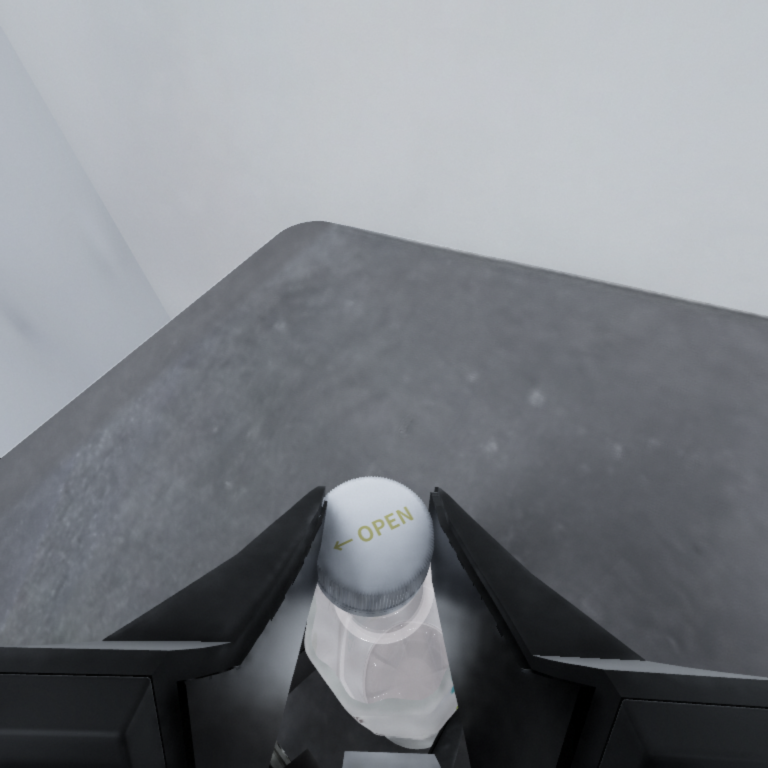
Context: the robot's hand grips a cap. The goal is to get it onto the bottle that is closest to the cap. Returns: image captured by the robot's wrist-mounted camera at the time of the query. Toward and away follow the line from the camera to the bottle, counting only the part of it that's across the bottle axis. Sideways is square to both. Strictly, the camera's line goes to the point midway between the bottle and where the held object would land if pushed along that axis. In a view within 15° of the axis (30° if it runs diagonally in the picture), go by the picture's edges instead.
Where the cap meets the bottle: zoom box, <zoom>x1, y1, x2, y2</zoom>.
<zoom>280, 450, 480, 650</zoom>
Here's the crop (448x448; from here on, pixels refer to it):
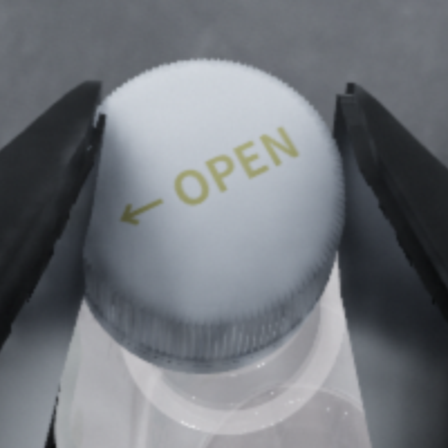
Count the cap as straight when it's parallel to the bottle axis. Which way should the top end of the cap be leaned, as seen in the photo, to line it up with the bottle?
Left
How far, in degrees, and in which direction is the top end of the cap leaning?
10° to the right
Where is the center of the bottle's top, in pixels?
(219, 270)
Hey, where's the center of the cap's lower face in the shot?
(202, 236)
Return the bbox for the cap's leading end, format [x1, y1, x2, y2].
[72, 120, 330, 374]
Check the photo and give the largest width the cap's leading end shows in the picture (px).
259 px
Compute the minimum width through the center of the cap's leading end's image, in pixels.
254 px
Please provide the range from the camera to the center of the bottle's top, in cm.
13.7 cm
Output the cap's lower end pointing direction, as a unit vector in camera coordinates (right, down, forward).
[-0.06, 0.69, 0.72]
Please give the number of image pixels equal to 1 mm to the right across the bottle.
8.1
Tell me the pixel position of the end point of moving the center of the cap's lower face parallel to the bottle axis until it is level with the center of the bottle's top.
(215, 272)
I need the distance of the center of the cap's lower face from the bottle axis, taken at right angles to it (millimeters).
0.6 mm
